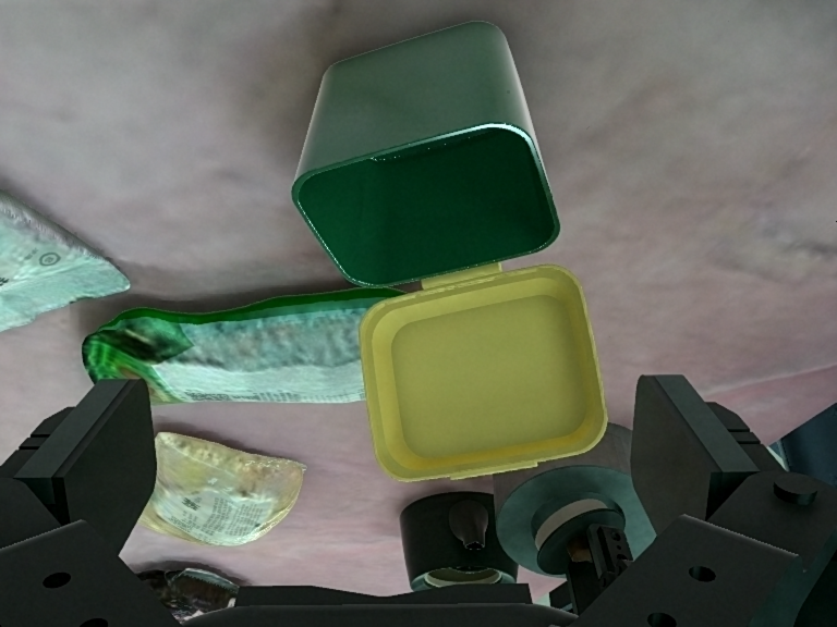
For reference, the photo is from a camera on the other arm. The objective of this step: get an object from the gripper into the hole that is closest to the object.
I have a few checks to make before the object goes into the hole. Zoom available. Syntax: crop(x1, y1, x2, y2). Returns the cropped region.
crop(460, 350, 700, 590)
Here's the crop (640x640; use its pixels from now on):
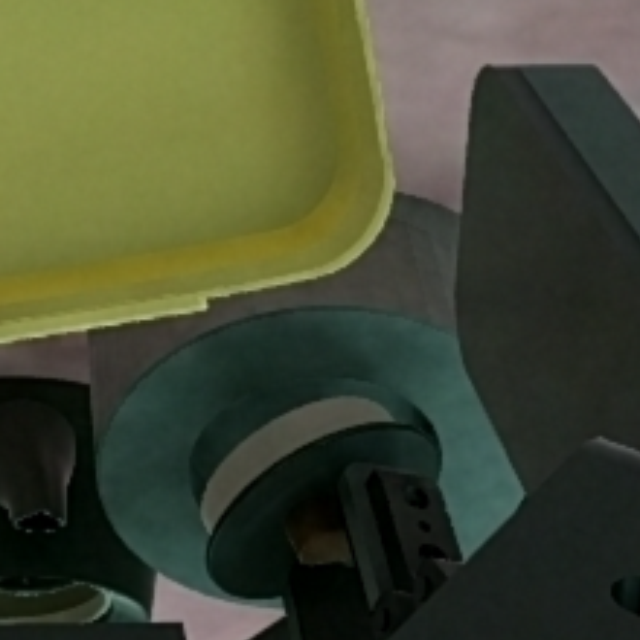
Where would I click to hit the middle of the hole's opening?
(314,467)
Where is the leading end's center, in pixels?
(296,469)
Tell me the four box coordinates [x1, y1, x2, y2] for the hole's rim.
[188, 376, 441, 552]
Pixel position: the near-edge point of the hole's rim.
(299,378)
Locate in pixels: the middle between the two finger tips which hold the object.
(360,550)
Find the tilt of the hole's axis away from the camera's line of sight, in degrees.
48 degrees
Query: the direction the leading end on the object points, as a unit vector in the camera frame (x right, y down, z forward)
[-0.36, -0.60, 0.72]
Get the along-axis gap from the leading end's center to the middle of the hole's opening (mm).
15 mm
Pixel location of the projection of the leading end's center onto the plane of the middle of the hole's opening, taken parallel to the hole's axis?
(288,420)
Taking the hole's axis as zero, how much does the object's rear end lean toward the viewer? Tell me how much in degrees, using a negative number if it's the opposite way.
-12
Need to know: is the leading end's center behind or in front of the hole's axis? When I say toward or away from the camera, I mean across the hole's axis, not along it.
in front
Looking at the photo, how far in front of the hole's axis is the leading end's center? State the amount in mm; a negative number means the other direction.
17
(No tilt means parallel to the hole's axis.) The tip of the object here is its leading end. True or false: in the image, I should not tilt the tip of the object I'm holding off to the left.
True
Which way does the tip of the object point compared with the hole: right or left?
Left
